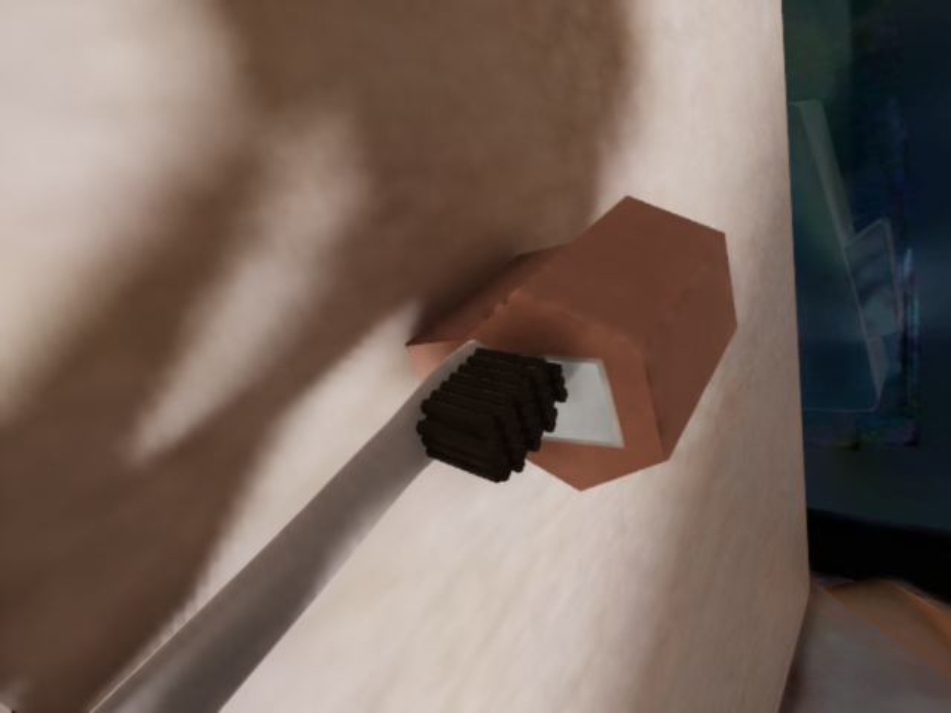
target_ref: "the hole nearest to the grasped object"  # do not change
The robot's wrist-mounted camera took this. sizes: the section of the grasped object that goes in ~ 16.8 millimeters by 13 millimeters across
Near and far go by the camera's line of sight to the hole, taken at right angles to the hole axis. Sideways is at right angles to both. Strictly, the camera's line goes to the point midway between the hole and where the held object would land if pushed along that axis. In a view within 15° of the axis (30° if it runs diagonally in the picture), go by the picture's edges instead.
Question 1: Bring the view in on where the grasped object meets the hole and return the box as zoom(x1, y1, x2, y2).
zoom(100, 30, 670, 600)
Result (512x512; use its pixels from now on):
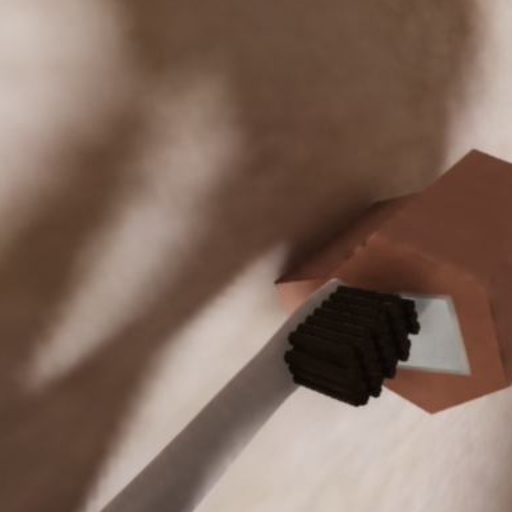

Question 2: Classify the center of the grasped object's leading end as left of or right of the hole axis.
Left

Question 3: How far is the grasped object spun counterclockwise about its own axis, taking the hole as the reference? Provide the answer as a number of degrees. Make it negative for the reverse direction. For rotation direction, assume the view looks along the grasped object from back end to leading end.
-7

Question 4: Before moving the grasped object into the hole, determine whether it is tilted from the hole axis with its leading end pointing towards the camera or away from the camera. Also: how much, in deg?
Towards, 7 degrees

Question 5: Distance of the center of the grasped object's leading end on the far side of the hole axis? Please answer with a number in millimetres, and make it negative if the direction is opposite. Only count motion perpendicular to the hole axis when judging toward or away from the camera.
-6.6

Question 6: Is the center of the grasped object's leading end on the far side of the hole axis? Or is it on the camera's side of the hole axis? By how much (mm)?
Camera's side, 6.6 mm

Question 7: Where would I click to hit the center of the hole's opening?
(406, 332)

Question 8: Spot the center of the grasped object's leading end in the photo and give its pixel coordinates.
(381, 301)

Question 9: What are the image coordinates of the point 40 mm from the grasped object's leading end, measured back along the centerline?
(223, 473)

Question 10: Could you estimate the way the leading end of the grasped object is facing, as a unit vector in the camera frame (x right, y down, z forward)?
[0.59, -0.57, 0.57]

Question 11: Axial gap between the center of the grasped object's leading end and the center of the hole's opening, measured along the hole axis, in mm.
4.4 mm

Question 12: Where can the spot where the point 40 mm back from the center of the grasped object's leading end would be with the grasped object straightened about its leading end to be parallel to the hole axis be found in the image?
(228, 463)

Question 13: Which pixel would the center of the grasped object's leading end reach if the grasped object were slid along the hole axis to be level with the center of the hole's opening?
(393, 288)
